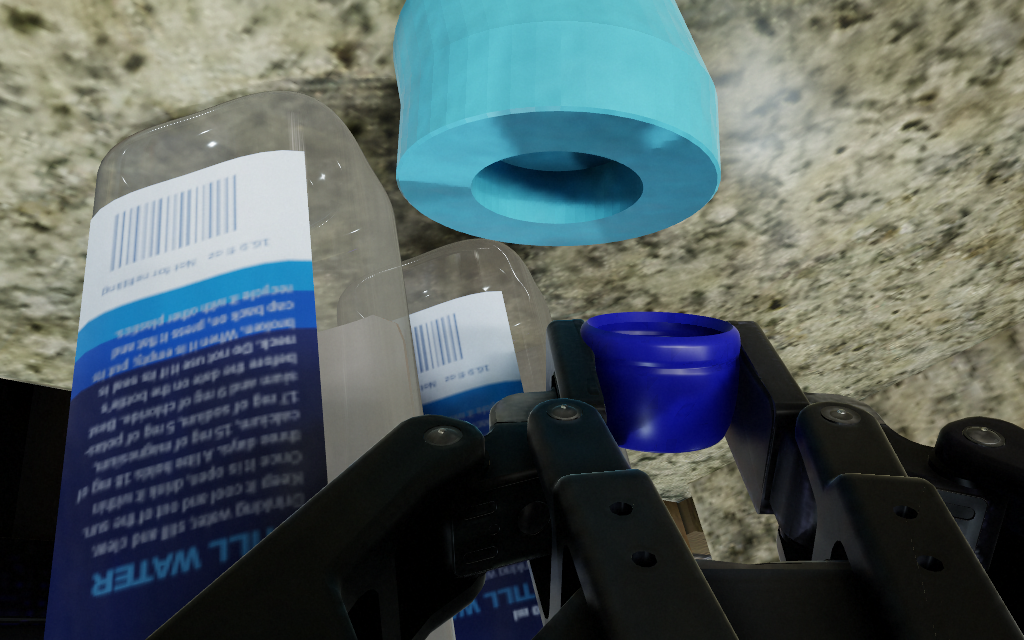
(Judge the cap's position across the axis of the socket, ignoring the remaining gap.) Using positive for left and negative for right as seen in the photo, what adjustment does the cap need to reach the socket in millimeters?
+20.6 mm

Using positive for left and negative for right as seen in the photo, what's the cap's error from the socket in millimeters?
-20.6 mm

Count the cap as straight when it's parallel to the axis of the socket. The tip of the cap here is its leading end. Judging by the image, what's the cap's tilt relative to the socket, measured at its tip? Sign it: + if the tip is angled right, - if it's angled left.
2°

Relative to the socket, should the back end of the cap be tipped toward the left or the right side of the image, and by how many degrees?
Toward the right side, 2 degrees

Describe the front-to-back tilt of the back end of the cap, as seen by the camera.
Leaning away from the camera

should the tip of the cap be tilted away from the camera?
yes

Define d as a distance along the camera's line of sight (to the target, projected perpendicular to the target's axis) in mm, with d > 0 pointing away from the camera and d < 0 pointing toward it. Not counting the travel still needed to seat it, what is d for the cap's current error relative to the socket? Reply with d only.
-5.6
